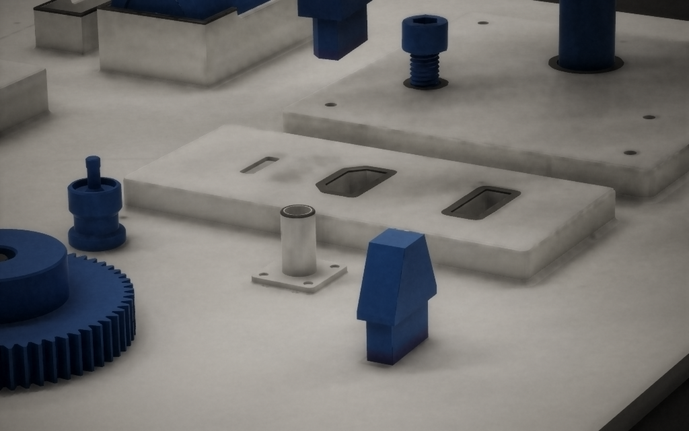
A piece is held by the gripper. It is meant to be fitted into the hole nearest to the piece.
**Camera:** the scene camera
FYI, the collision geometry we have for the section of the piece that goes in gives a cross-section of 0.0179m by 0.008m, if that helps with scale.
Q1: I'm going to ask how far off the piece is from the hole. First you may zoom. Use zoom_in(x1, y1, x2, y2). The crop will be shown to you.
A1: zoom_in(170, 0, 490, 320)
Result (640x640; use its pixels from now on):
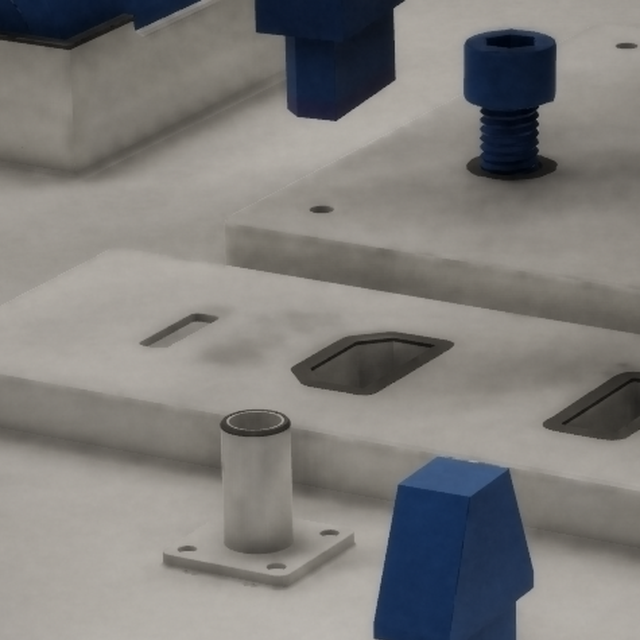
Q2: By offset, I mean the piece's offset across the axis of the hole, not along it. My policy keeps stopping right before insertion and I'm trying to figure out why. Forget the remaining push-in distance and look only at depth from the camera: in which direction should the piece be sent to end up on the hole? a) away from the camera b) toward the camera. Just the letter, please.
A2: b
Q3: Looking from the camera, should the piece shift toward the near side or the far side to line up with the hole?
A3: Near side
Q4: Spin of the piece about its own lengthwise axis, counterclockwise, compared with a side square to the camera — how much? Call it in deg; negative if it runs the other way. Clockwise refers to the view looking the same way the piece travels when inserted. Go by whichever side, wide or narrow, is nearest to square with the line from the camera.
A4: -25
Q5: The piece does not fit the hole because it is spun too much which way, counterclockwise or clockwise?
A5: counterclockwise
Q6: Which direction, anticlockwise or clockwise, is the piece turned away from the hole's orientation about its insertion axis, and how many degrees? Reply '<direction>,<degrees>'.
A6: anticlockwise,4
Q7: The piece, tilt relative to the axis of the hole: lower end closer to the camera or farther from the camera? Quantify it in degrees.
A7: 1° farther
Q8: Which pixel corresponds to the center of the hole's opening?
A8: (366, 360)
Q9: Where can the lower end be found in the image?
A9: (337, 98)
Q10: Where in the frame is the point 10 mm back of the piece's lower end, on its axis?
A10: (335, 21)
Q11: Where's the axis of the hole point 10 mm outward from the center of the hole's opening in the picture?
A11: (364, 286)
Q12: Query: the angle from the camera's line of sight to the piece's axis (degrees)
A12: 72
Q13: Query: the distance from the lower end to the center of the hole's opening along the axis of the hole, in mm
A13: 34
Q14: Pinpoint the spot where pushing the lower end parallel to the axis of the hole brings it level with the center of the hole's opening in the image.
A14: (343, 352)
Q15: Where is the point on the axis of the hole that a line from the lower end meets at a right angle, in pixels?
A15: (360, 105)
